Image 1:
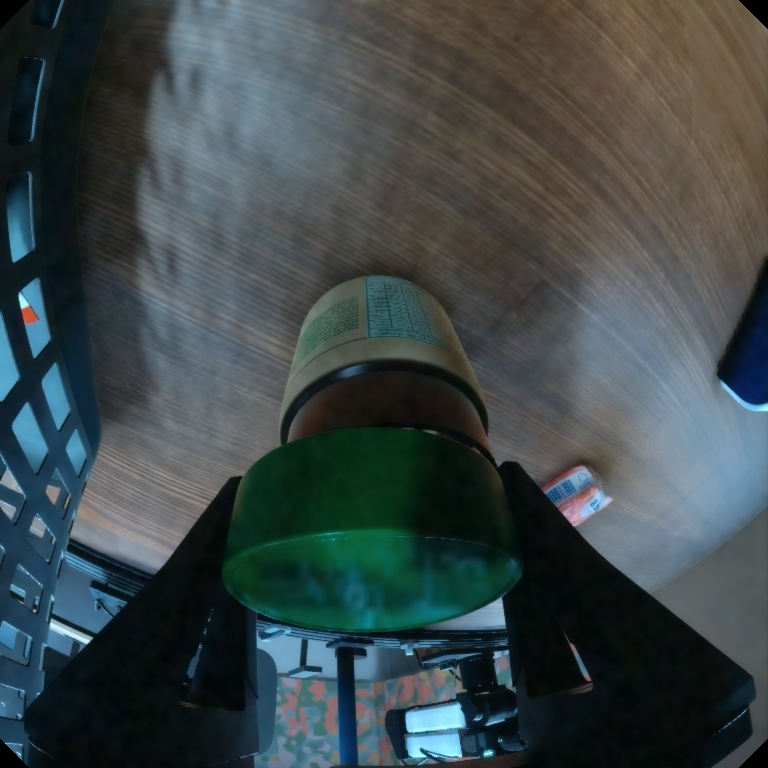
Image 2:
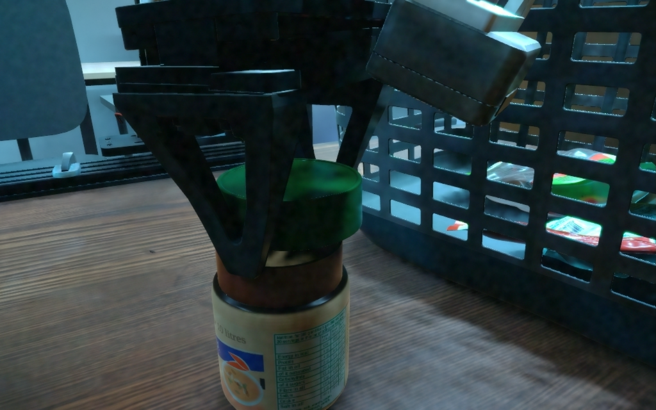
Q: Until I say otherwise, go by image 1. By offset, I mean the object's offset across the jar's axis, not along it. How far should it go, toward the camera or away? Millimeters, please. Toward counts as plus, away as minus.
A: -3.4 mm

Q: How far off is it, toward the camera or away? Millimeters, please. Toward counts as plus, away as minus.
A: +3.4 mm

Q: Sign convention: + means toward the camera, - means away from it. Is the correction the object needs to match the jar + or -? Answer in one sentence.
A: The correction is -.

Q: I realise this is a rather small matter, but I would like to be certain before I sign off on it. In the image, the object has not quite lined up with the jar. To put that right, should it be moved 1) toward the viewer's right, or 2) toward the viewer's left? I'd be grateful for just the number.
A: 1

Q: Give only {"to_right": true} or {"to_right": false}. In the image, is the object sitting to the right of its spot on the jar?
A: {"to_right": false}

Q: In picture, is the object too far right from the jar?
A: No
